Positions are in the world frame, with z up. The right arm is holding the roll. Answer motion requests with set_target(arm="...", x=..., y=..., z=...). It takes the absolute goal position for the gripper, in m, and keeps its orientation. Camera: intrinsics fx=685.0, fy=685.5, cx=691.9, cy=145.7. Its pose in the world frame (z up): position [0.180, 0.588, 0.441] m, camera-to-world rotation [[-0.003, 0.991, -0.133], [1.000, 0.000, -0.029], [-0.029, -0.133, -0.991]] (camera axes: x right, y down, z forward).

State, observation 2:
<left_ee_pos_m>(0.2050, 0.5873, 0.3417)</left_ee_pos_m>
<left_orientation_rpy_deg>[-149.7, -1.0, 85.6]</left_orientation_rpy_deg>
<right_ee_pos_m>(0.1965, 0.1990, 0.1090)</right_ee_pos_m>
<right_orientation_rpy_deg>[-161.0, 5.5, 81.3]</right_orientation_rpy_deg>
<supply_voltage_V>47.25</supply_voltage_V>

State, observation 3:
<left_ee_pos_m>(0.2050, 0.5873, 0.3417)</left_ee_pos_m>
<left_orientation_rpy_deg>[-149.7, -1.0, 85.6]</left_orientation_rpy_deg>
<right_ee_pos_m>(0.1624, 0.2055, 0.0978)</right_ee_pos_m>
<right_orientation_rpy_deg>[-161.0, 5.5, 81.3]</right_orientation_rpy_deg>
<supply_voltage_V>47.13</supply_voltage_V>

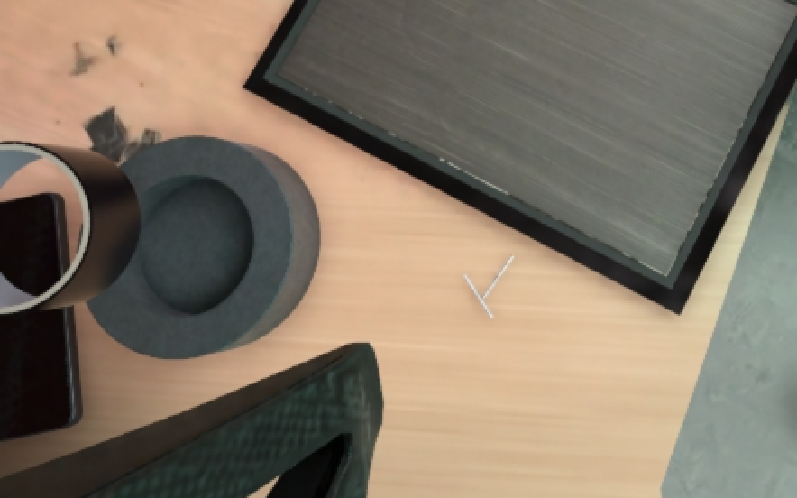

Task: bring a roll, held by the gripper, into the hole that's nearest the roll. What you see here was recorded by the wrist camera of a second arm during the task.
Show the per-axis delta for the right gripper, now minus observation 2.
(-0.0341, 0.0065, -0.0112)
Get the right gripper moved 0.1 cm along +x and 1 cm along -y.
set_target(arm="right", x=0.1634, y=0.1955, z=0.0978)
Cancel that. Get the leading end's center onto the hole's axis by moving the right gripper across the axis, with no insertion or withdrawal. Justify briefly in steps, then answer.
Now at (0.1624, 0.2055, 0.0978)
Move by (0.0106, 0.0253, 0.0000)
x: 0.1624 + 0.0106 = 0.1730
y: 0.2055 + 0.0253 = 0.2308
z: 0.0978 + 0.0000 = 0.0978
So: set_target(arm="right", x=0.1730, y=0.2308, z=0.0978)
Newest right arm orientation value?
[-161.0, 5.5, 81.3]
